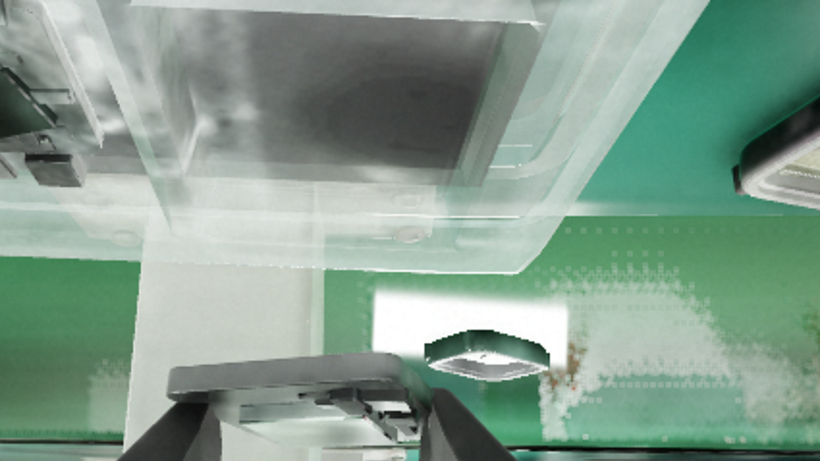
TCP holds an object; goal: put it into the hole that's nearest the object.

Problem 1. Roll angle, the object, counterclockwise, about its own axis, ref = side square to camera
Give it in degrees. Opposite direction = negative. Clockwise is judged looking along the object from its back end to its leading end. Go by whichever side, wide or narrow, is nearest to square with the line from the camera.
19.7
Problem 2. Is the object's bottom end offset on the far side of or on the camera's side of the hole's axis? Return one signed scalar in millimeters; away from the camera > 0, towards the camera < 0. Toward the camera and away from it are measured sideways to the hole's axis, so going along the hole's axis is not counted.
2.7
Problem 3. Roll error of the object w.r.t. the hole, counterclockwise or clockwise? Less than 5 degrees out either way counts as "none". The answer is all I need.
Counterclockwise
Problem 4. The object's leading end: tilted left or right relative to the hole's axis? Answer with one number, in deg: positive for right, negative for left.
-0.7
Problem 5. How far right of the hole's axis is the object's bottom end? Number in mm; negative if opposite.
0.1
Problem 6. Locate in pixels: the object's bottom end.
[326, 394]
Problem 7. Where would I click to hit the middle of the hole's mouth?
[332, 157]
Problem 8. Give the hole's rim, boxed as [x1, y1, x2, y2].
[133, 8, 546, 247]
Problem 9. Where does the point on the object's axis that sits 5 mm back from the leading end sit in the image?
[325, 431]
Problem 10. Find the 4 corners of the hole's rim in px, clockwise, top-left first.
[133, 8], [546, 26], [452, 247], [201, 238]
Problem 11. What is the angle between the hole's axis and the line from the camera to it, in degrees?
61.5
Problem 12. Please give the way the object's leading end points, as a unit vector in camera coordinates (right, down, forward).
[0.01, -0.94, 0.35]
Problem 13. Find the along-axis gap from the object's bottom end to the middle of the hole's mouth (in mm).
34.2
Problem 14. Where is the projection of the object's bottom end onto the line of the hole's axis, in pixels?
[325, 389]
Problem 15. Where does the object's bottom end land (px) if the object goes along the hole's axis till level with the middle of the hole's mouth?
[333, 166]
